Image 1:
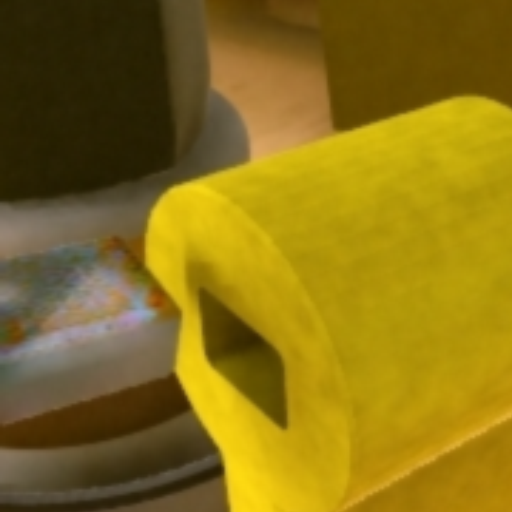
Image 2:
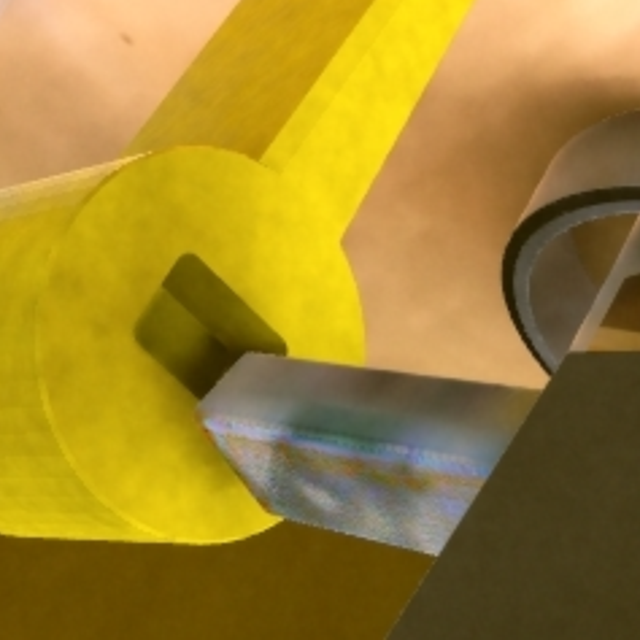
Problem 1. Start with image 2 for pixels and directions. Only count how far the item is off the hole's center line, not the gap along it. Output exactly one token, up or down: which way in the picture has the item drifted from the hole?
down

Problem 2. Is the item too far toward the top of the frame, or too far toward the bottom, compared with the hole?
Too far toward the bottom

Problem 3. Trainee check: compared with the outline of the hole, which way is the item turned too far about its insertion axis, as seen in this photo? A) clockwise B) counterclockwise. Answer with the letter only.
A

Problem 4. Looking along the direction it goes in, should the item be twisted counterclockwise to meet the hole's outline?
Yes.

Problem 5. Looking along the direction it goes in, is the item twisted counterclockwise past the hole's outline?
No.

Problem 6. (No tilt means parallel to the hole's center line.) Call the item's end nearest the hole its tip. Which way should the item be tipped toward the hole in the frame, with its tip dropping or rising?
dropping

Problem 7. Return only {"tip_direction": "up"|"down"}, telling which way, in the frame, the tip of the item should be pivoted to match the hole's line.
{"tip_direction": "down"}

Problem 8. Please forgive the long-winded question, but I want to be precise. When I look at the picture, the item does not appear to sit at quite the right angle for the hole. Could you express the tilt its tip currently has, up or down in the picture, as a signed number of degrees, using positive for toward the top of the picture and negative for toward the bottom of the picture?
+7°

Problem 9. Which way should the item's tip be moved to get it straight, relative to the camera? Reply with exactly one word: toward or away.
toward

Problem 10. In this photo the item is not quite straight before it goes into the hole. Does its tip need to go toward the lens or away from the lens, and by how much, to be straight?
Toward the lens, 2°
